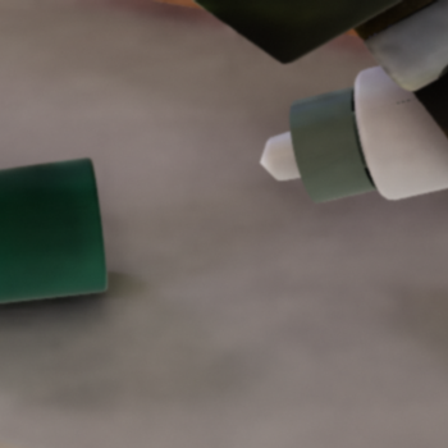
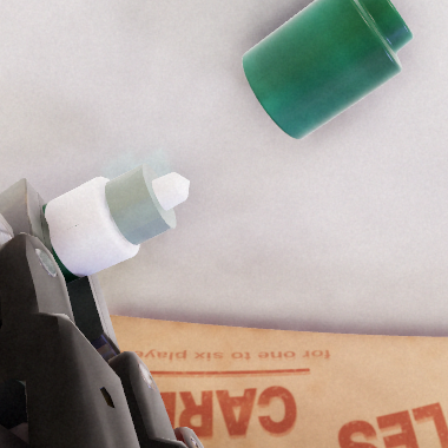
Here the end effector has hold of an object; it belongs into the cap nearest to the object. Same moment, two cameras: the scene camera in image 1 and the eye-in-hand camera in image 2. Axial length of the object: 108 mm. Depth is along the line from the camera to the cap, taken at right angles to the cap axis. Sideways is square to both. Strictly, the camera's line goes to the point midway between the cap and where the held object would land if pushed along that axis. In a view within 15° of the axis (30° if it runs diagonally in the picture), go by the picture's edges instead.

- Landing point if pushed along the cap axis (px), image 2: [282, 120]
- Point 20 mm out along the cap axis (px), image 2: [194, 150]
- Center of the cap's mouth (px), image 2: [273, 96]
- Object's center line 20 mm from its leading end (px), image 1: [401, 130]
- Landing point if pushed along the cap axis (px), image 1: [94, 182]
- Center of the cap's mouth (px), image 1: [99, 224]
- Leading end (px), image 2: [189, 181]
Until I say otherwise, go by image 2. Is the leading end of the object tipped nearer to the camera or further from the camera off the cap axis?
Further
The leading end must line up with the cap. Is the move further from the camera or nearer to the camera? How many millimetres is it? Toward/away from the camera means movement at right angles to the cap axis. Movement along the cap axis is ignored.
Further, 3.6 mm
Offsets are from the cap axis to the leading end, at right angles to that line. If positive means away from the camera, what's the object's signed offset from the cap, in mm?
-3.6 mm
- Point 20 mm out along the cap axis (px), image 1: [244, 206]
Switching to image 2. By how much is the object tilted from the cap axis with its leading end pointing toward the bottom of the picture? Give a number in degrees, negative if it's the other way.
7
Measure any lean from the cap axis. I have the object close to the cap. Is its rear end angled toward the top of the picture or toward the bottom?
Top
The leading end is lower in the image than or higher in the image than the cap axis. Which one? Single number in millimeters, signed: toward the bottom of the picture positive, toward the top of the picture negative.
4.4
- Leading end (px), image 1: [260, 162]
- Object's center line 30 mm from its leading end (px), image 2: [64, 240]
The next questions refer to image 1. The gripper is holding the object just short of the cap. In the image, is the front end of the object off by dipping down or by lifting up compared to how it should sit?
down
